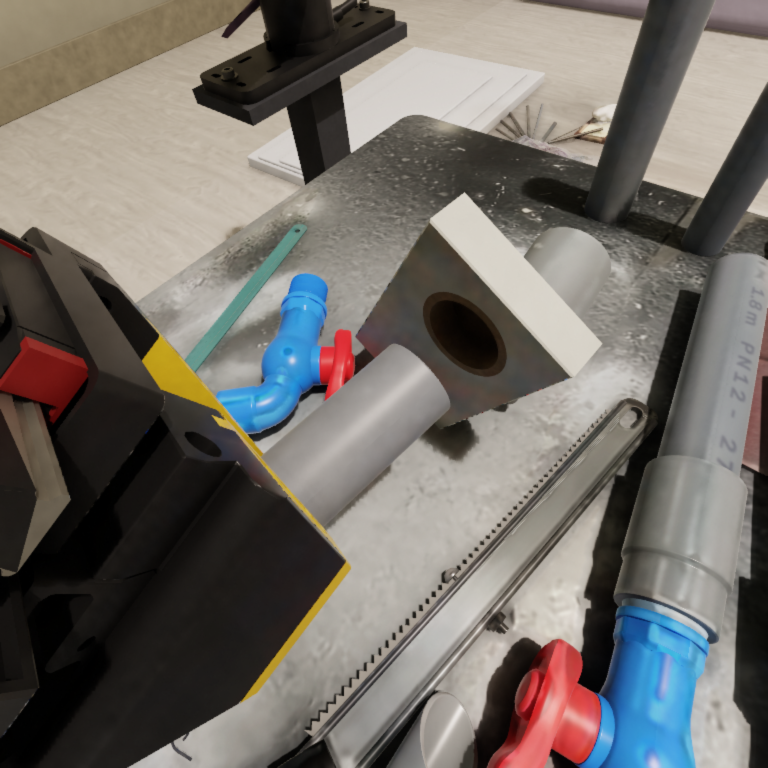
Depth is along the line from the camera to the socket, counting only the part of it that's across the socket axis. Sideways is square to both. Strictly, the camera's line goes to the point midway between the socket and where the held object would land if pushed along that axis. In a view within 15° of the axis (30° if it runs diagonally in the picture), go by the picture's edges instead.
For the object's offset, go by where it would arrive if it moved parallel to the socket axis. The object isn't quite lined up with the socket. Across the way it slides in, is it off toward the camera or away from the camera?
away

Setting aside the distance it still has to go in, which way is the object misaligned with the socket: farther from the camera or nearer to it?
Farther

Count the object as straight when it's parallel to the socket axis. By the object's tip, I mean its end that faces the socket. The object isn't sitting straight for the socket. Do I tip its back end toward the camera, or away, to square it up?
Toward

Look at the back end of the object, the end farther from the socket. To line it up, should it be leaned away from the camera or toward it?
Toward it
